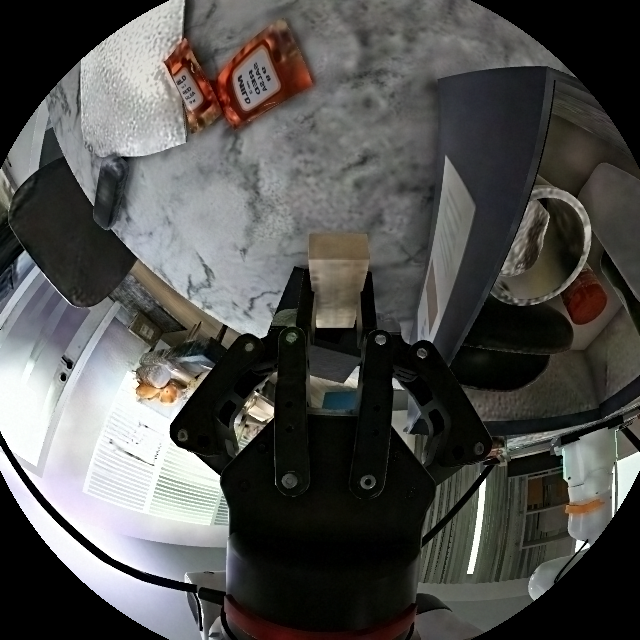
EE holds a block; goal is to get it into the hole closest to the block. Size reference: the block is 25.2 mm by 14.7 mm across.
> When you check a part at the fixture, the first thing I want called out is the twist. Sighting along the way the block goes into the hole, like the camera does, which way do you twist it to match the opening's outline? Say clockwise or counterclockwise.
clockwise

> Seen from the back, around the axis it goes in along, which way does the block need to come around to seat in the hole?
Clockwise

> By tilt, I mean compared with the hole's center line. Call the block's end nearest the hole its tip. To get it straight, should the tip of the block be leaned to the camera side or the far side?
Lean it 16° to the camera side.

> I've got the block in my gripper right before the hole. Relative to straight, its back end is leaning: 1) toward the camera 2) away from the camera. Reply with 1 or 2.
1

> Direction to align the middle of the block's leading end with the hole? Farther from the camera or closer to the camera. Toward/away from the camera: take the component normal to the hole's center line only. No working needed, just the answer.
Farther

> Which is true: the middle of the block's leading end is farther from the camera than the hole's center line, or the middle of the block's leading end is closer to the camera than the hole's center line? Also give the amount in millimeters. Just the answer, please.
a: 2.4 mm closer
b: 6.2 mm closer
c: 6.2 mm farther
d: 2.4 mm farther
b

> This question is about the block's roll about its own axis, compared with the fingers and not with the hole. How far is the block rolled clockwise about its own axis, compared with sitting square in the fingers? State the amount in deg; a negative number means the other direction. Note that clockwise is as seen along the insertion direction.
-2
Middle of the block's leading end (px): (334, 317)
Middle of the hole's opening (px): (327, 331)
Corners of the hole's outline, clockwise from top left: (312, 318), (345, 327), (342, 345), (307, 336)
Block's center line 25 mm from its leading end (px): (335, 301)
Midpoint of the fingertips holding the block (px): (337, 280)
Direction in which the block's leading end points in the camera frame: [0.03, 0.39, 0.92]
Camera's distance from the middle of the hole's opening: 19.3 cm
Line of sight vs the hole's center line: 35°
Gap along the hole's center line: 27.7 mm
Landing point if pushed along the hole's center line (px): (326, 338)
